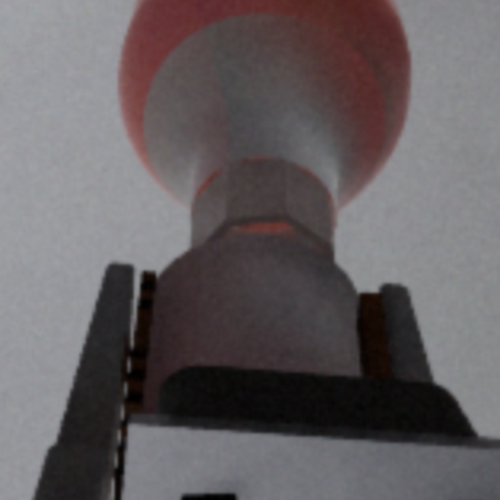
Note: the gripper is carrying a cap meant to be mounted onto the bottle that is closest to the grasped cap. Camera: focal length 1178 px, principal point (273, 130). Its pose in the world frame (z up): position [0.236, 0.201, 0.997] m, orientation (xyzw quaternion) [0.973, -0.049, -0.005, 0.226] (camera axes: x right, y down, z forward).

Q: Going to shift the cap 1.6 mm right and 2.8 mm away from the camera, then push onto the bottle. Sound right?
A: No. Swing the cap's rear end 8° towards the camera, pivoting on its leading end. Then make that move, and slide it straight on.

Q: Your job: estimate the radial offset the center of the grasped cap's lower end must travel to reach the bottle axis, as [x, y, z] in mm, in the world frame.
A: [1.3, -3.0, 0.0]

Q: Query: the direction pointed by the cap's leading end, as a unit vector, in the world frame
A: [0.02, 0.13, -0.99]
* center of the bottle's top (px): (263, 278)
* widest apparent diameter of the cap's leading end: 218 px
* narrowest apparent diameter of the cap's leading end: 161 px
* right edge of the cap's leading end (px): (362, 320)
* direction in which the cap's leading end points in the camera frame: [-0.01, -0.56, 0.83]
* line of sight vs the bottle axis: 33°

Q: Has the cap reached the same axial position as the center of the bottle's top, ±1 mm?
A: no
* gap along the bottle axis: 15.3 mm
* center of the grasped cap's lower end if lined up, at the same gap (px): (264, 336)
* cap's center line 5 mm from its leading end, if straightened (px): (253, 340)
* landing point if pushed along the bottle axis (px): (253, 262)
